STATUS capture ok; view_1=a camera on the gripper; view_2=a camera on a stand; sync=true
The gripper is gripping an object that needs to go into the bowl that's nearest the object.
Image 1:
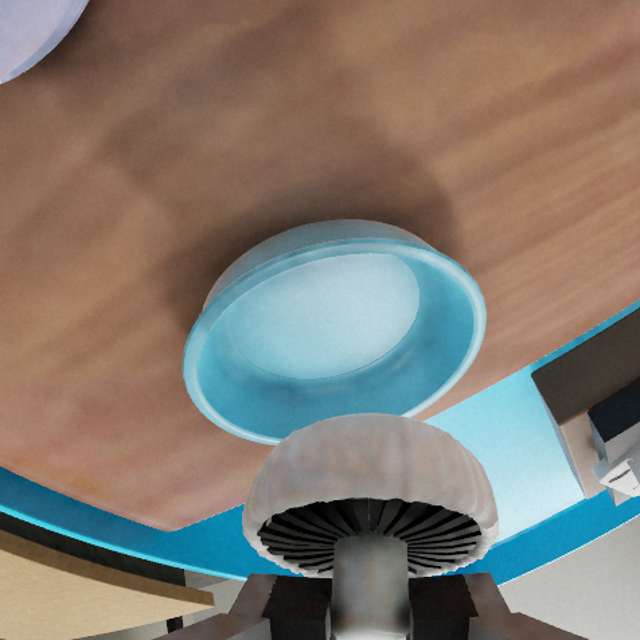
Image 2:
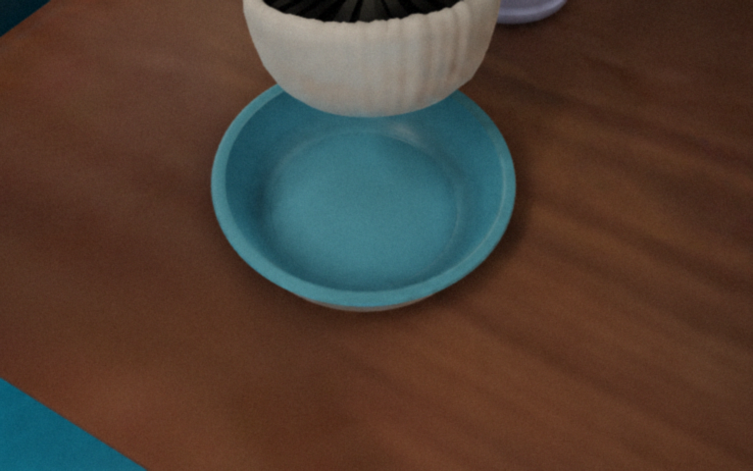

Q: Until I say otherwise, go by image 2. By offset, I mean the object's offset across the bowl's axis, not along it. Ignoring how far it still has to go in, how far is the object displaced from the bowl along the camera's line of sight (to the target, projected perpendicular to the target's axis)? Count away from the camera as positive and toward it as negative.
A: +1.6 mm
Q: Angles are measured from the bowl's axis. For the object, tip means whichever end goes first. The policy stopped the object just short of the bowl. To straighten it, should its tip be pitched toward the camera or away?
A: Its tip should be pitched away from the camera.
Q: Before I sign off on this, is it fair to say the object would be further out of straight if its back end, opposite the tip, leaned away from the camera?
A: Yes
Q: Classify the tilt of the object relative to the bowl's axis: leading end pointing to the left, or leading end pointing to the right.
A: right
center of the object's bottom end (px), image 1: (371, 461)
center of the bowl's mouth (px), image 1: (341, 367)
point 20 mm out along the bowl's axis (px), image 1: (363, 441)
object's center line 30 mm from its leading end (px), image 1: (370, 607)
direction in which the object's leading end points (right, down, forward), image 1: [0.00, -0.62, 0.78]
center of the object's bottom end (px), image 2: (376, 76)
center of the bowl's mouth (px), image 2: (364, 165)
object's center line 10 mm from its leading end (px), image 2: (373, 26)
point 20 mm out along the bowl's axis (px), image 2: (365, 104)
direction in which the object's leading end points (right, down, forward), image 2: [0.05, 0.74, 0.68]
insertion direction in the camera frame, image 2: [-0.03, 0.52, 0.85]
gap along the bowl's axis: 26.2 mm
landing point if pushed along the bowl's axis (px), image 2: (373, 160)
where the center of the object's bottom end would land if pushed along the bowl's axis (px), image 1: (341, 360)
